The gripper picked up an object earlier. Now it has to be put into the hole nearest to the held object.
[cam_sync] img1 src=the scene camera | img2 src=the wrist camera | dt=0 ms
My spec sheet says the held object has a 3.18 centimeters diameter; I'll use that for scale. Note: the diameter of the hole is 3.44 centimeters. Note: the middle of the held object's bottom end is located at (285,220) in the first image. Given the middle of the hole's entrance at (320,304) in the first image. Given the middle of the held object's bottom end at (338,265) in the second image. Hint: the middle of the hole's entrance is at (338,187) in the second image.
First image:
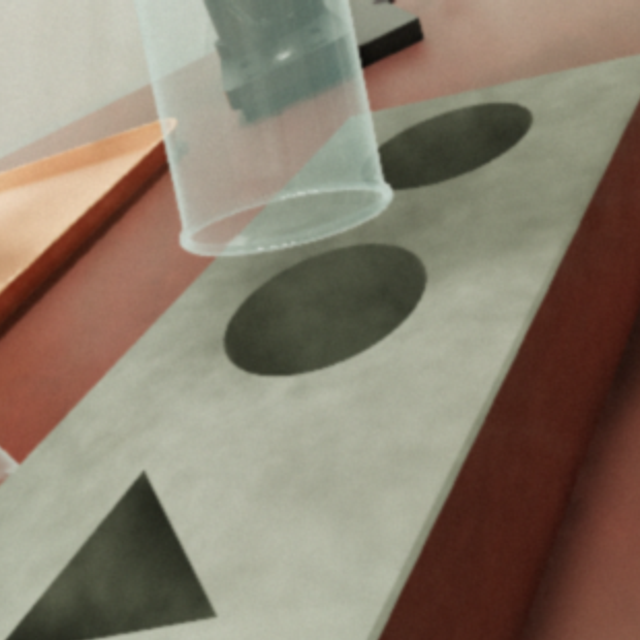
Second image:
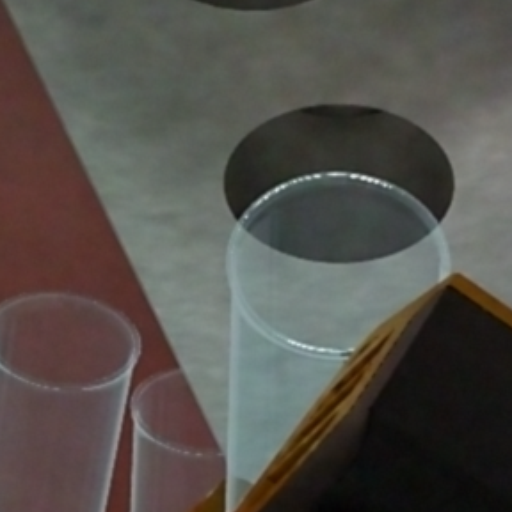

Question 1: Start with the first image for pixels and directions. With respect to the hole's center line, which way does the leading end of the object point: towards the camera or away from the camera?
towards
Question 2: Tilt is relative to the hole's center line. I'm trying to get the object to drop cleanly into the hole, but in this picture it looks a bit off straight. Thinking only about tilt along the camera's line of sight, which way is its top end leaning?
Away from the camera
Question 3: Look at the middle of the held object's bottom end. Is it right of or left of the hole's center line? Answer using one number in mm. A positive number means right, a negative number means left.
+0.2
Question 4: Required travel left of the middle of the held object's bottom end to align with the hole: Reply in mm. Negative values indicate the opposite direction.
+0.2
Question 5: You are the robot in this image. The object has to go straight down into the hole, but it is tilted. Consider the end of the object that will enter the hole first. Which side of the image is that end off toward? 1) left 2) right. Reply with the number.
1
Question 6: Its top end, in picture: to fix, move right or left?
left
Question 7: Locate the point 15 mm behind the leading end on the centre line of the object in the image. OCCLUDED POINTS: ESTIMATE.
(262,113)
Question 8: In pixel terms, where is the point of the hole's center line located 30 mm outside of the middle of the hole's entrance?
(244,127)
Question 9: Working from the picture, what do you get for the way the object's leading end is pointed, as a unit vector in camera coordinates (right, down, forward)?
[0.22, 0.86, 0.45]
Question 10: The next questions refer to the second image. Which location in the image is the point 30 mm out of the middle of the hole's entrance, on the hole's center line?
(337,346)
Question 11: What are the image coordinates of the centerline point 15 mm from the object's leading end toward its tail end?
(335,328)
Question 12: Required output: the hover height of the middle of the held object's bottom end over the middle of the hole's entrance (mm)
15.5
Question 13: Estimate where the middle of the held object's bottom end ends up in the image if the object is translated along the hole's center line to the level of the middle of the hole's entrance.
(339,187)
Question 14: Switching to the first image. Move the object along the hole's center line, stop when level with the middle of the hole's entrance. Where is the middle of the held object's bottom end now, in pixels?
(321,303)
